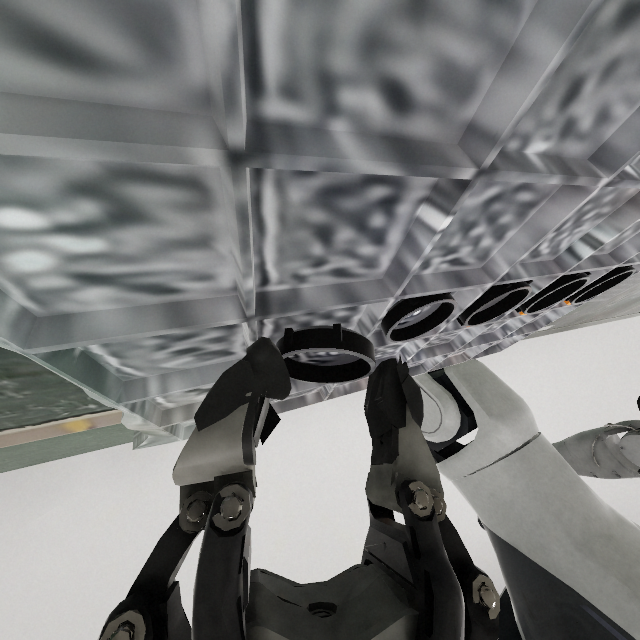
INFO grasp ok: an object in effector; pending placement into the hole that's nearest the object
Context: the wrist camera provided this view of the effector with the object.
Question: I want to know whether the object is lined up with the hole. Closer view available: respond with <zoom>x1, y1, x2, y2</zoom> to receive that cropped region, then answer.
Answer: <zoom>120, 120, 440, 440</zoom>
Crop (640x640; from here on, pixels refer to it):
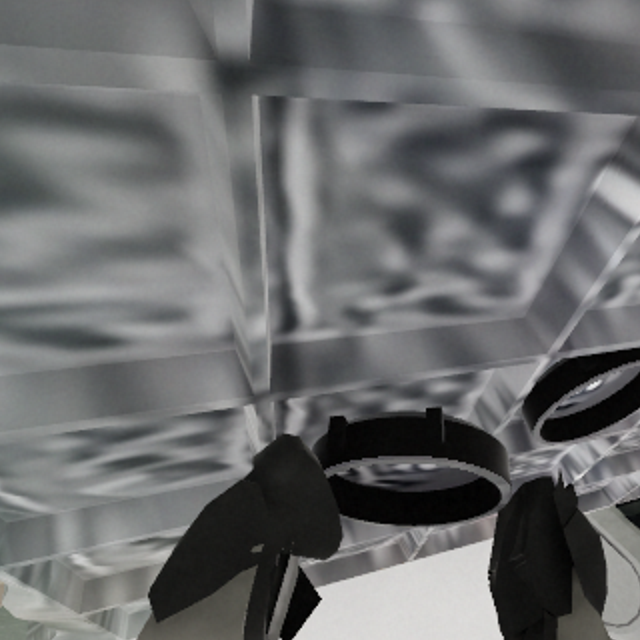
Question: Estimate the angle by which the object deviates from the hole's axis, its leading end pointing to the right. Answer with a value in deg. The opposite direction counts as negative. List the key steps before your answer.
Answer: Leading end at (409, 452)
10 mm back along its center line: (408, 491)
If it were straight, that would be at (422, 489)
The difference has a component of 13.8 px to the left
At about 4.29 px/mm, that's 13.8 / 4.29 = 3.2 mm
Its rear end leans asin(3.2 / 10) = 19° that way, so its leading end points to the right
So: +19
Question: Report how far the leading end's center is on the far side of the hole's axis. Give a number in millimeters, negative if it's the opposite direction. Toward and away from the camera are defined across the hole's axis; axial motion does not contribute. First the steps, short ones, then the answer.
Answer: Leading end at (409, 452), hole at (397, 439)
Gap along the axis ≈ 9.2 mm
Pushed straight in, it lands at (397, 420)
Its miss has a component of 18.2 px nearer to the camera
Scale that way ≈ 1.7 px/mm
Offset = 18.2 / 1.7 = 10.7 mm
So: -10.7
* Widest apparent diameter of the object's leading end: 182 px
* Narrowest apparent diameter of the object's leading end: 77 px
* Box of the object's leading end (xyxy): [318, 407, 500, 484]
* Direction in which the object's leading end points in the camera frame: [0.02, -0.86, 0.51]
